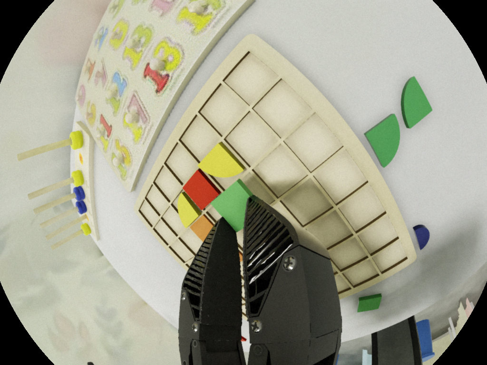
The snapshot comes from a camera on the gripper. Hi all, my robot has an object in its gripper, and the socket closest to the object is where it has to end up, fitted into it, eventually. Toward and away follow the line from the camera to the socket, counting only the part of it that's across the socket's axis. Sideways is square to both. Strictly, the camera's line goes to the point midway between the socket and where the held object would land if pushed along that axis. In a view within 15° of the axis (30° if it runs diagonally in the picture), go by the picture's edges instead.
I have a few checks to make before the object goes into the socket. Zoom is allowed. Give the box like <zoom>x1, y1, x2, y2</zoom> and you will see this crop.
<zoom>200, 130, 300, 230</zoom>
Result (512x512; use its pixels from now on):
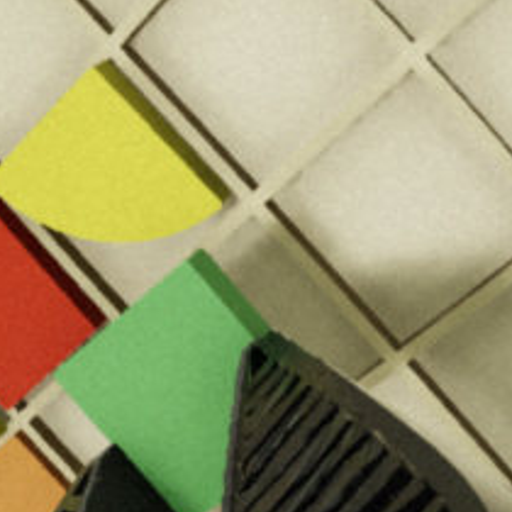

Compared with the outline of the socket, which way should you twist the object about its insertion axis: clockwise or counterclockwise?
Twist it counterclockwise.

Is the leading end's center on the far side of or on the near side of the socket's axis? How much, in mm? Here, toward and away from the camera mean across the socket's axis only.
near side, 2.4 mm

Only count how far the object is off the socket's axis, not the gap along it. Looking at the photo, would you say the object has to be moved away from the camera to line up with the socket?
Yes

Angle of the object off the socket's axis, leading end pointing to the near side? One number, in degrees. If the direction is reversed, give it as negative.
-1

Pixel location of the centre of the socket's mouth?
(252, 343)

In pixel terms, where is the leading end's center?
(199, 385)

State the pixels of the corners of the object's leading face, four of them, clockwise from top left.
(69, 359), (201, 245), (343, 412), (198, 506)

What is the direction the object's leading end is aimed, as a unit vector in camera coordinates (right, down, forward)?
[0.34, -0.33, 0.88]

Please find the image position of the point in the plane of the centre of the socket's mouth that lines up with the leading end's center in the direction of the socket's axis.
(251, 323)

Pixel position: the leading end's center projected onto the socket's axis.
(201, 407)

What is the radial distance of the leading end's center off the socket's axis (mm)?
3.1 mm
